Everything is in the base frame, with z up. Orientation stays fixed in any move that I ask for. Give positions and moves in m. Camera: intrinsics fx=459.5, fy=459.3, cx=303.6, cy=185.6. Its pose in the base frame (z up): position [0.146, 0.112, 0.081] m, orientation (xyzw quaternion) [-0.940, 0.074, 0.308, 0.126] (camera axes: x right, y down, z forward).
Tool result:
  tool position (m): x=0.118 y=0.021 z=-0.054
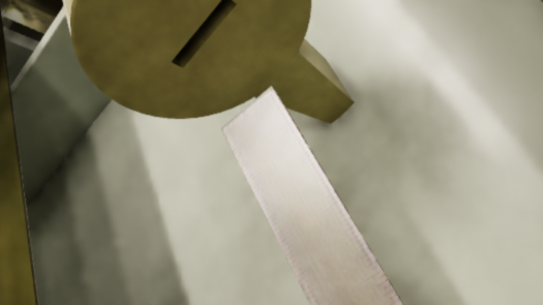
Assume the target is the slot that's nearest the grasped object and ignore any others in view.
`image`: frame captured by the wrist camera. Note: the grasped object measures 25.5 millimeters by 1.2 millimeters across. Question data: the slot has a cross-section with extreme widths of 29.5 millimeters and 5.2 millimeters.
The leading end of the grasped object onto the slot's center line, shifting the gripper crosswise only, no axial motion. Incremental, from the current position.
x=0.010 y=0.005 z=0.024
